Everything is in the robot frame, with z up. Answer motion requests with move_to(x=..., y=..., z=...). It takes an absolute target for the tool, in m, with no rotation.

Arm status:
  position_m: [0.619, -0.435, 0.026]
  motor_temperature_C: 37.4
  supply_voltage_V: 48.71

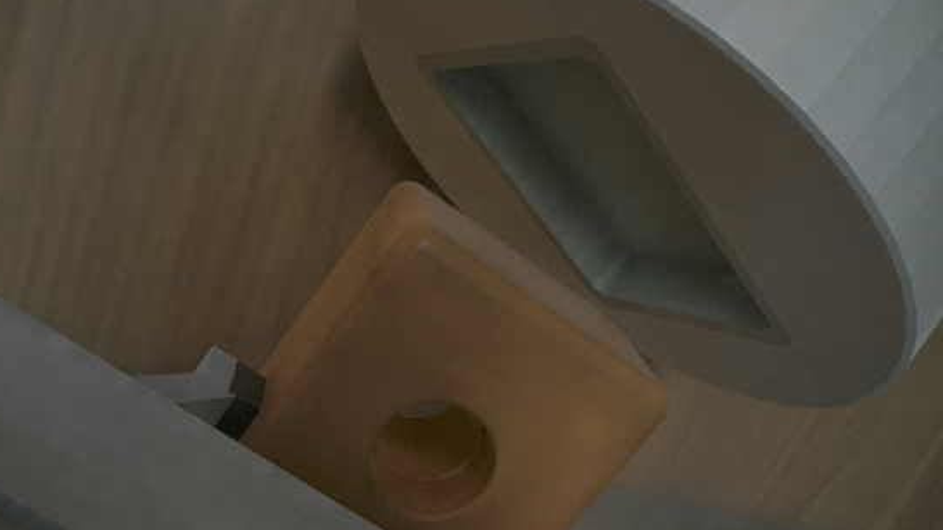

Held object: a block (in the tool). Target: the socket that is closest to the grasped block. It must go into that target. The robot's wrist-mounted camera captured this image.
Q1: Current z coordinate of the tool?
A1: 0.026 m
